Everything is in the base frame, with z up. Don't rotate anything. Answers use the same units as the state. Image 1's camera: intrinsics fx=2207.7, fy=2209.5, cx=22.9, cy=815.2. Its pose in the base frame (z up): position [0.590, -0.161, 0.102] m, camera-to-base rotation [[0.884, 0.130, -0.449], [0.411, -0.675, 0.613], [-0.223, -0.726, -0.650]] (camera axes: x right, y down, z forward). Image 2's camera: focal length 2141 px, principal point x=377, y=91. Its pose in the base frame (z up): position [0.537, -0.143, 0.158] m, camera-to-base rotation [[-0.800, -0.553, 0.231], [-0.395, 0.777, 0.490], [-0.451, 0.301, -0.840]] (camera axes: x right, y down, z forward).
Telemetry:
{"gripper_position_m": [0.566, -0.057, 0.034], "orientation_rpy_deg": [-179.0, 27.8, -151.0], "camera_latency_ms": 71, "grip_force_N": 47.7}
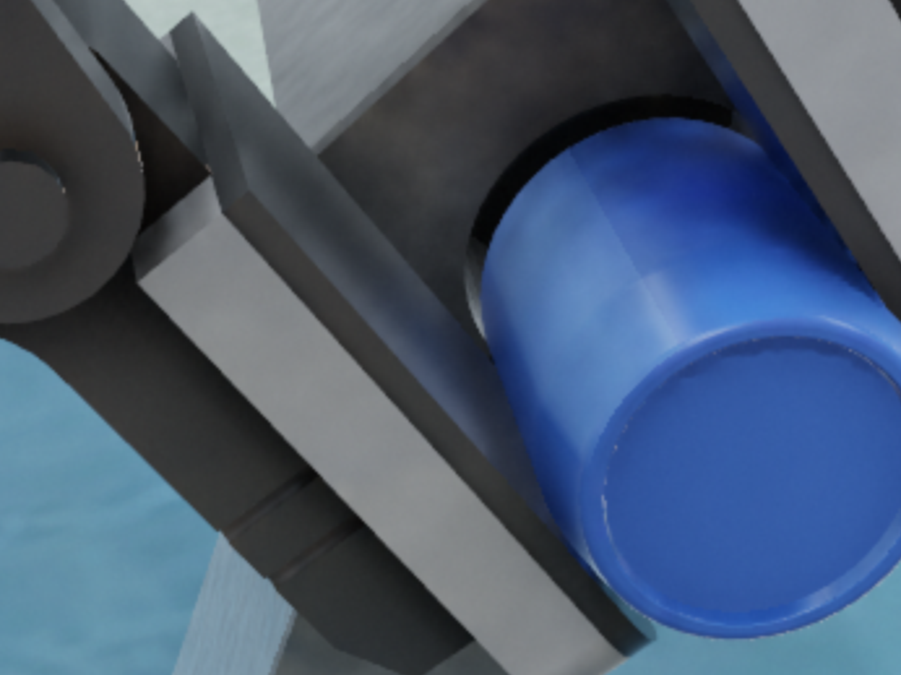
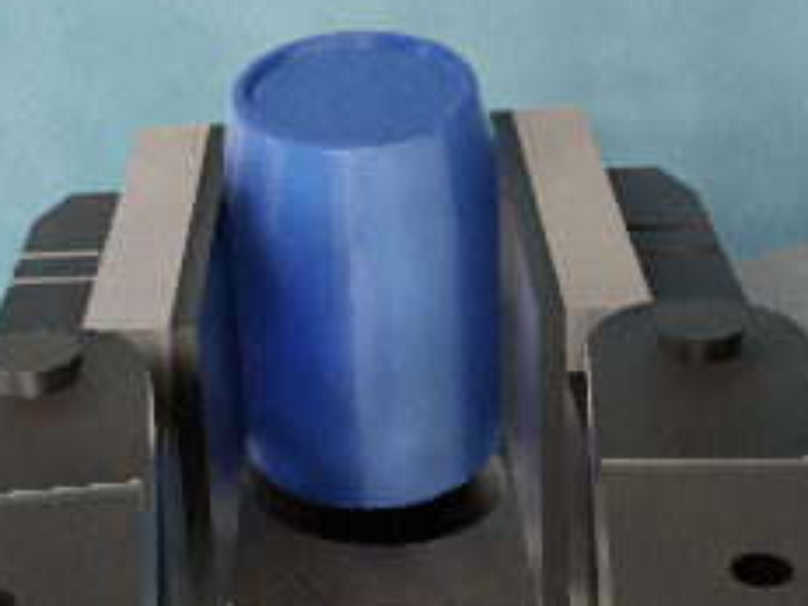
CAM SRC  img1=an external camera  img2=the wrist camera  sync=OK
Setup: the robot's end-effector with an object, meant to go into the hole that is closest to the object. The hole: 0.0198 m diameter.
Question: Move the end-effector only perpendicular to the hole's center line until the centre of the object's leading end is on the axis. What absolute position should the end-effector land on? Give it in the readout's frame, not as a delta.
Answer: [0.566, -0.057, 0.034]
